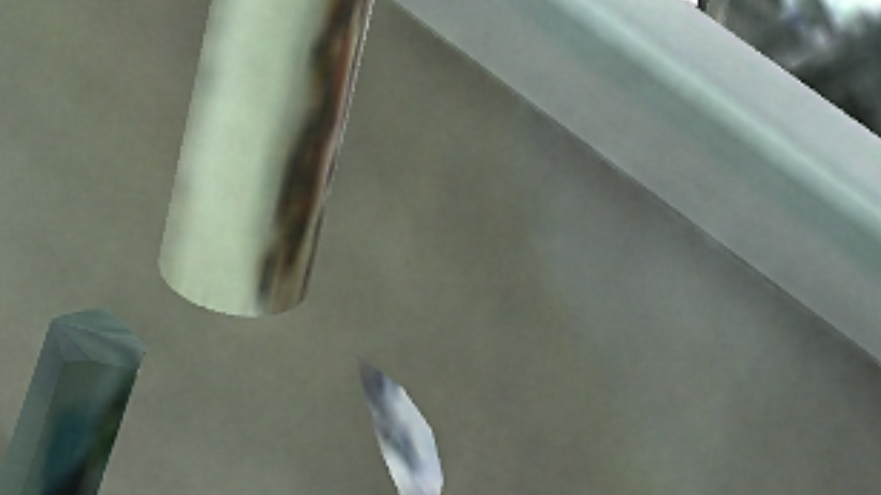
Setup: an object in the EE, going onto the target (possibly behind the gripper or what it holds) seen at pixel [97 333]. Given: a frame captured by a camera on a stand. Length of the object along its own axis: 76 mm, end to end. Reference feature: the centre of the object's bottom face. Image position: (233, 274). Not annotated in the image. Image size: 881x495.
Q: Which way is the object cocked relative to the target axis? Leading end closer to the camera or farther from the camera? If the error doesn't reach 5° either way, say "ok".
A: ok
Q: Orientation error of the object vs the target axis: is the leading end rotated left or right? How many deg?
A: Right, 5°
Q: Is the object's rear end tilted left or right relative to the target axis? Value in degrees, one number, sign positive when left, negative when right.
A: 5
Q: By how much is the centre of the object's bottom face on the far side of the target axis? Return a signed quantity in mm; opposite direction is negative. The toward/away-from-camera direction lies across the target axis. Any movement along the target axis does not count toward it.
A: -2.2
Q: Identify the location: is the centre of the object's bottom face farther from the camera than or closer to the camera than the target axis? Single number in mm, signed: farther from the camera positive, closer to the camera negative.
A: -2.2
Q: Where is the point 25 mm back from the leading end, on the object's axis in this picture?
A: (291, 6)
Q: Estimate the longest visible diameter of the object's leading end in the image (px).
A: 153 px
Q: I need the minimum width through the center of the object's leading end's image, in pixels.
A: 78 px
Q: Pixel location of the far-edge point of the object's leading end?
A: (244, 237)
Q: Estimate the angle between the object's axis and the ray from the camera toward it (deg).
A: 59°
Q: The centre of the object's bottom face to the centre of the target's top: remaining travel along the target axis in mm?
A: 10.7 mm
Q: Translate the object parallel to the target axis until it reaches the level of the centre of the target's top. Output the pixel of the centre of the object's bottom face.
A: (200, 379)
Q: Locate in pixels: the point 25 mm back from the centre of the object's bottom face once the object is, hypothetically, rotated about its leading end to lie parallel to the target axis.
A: (314, 15)
